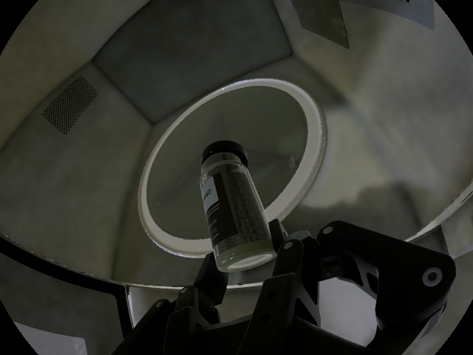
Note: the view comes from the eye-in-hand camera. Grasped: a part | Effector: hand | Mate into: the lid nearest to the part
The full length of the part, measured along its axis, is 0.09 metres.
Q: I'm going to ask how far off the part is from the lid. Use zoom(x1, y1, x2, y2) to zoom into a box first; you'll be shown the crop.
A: zoom(130, 90, 340, 300)
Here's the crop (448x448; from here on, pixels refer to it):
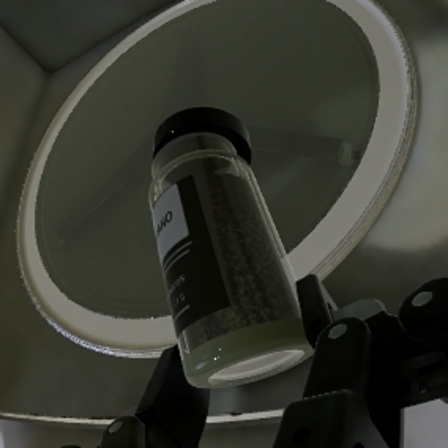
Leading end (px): (194, 165)
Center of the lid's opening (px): (202, 160)
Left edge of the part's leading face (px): (152, 172)
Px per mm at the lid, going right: 2.2
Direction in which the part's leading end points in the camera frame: [-0.26, -0.73, 0.63]
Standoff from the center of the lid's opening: 5.7 mm
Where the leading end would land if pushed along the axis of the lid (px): (194, 155)
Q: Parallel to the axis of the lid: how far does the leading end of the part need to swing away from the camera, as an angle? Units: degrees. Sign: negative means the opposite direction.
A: -2
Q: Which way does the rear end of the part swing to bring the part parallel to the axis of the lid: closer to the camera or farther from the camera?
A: Farther
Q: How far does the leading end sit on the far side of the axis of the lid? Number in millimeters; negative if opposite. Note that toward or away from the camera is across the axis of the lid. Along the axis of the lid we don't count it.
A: -3.5
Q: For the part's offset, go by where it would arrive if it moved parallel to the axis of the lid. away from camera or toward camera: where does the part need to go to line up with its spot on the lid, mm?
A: away from camera, 3.5 mm
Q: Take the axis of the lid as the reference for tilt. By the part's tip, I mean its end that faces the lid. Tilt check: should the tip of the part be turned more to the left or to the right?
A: right
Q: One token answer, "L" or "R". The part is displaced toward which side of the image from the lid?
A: L
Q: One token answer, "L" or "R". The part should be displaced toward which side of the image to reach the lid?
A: R
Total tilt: 11 degrees
